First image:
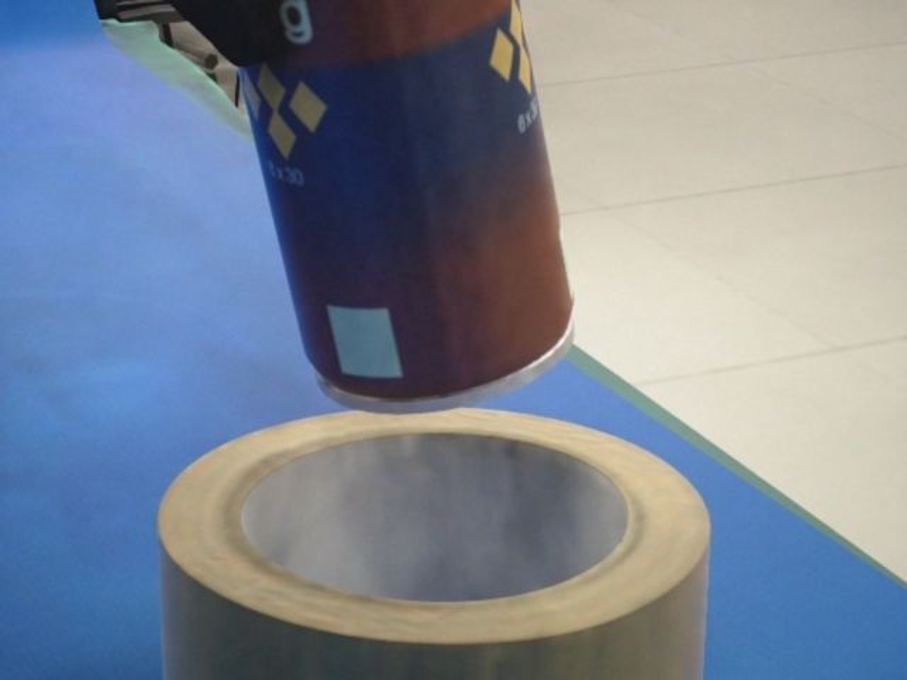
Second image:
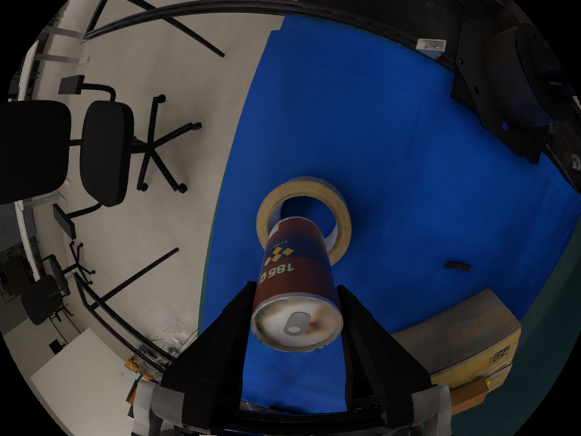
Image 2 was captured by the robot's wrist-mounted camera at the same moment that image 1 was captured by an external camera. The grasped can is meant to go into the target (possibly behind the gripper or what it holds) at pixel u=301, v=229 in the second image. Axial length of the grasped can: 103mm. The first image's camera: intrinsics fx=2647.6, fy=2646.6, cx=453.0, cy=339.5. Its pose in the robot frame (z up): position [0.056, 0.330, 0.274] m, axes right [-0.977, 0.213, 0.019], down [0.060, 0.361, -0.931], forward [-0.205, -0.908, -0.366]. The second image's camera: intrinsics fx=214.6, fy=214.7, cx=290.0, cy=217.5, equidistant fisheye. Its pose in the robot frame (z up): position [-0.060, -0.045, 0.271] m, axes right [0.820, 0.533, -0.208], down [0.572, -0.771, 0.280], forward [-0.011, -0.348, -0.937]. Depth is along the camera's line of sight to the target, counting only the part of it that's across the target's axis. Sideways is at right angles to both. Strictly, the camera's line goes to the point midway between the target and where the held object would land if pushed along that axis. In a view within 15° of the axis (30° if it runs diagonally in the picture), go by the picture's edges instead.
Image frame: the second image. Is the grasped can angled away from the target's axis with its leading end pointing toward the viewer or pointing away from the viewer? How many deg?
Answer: toward, 1°
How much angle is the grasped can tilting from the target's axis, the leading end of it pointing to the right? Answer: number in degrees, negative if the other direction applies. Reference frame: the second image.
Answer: -12
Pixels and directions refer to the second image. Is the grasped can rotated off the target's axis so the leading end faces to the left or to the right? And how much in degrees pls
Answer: left, 12°
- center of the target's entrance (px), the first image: [438, 511]
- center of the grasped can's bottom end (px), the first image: [445, 351]
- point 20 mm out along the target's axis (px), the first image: [440, 417]
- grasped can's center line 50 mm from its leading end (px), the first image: [394, 109]
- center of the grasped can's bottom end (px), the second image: [295, 241]
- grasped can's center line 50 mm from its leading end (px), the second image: [296, 272]
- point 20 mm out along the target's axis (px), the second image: [298, 236]
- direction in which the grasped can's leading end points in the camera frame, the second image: [0.01, -0.38, 0.93]
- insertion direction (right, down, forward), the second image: [0.21, -0.28, 0.94]
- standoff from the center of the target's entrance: 33.9 mm
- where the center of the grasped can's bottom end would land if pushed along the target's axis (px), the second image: [301, 229]
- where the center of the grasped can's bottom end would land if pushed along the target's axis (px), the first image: [441, 512]
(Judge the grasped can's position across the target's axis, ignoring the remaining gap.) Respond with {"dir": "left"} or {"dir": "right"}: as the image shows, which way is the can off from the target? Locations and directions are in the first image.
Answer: {"dir": "right"}
